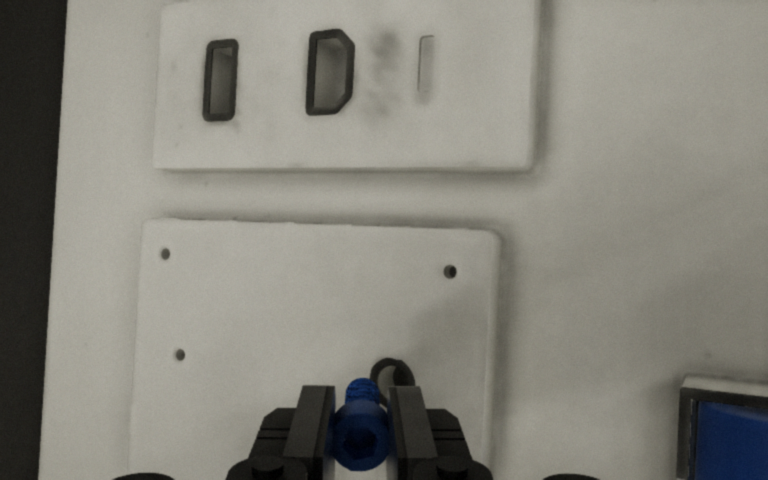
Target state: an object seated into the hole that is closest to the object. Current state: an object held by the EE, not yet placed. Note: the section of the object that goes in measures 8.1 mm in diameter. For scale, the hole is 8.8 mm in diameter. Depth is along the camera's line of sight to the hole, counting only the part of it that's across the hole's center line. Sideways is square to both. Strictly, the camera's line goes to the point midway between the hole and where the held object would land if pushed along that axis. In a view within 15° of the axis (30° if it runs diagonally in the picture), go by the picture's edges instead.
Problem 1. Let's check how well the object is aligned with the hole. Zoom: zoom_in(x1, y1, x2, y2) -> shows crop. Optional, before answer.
zoom_in(230, 240, 470, 480)
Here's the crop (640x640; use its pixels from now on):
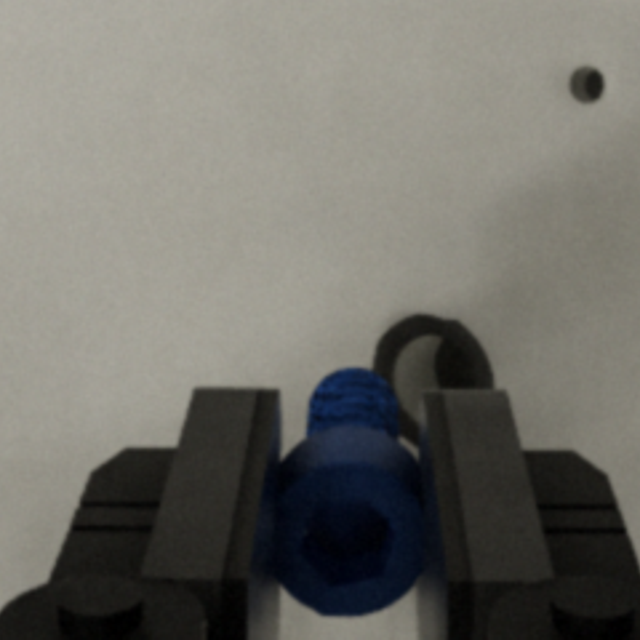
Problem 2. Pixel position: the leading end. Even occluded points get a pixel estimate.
[353, 408]
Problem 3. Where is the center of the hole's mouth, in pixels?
[431, 382]
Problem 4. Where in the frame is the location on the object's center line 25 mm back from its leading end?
[352, 521]
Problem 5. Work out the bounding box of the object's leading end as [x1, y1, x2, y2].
[308, 364, 397, 450]
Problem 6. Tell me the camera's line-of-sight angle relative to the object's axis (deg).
20.3°
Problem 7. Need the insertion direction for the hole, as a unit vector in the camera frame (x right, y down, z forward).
[0.44, 0.04, 0.90]
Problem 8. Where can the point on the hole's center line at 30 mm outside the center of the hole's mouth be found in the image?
[272, 434]
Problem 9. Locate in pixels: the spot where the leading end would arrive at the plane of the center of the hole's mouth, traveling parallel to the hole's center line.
[398, 393]
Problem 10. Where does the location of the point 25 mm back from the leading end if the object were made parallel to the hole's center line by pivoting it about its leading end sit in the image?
[207, 455]
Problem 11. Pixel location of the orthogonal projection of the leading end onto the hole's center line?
[387, 396]
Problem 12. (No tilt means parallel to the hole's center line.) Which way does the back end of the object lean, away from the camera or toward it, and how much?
Toward the camera, 22.5 degrees.
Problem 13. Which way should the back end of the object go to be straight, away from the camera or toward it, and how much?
Away from the camera, 22.5 degrees.
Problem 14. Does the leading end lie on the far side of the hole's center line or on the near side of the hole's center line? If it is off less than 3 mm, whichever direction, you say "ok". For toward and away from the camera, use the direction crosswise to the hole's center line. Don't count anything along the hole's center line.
Far side
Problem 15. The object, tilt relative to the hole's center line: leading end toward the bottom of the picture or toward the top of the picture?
Up
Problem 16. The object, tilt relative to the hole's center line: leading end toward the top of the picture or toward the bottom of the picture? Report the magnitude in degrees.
Up, 19.3°
